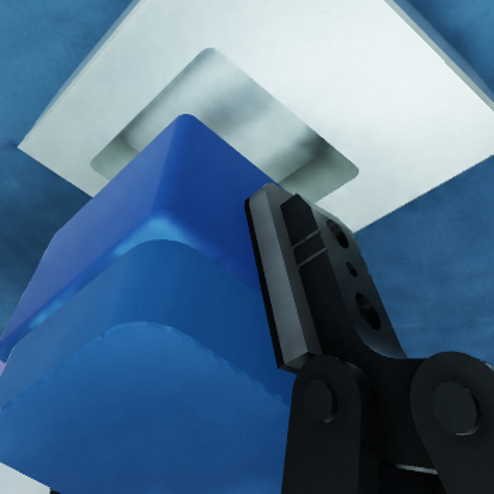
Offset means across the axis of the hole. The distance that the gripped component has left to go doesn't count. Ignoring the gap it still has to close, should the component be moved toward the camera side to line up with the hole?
Yes
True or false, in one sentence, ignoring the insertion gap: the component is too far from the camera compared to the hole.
True, it is too far from the camera.
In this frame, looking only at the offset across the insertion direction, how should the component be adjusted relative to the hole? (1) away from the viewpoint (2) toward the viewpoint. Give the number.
2
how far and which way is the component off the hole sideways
3 mm left
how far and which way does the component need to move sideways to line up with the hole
3 mm right
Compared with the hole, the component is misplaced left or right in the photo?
Left
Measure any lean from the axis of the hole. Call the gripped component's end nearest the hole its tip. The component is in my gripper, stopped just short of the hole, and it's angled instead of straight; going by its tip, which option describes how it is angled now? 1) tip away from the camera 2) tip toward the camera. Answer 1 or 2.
1
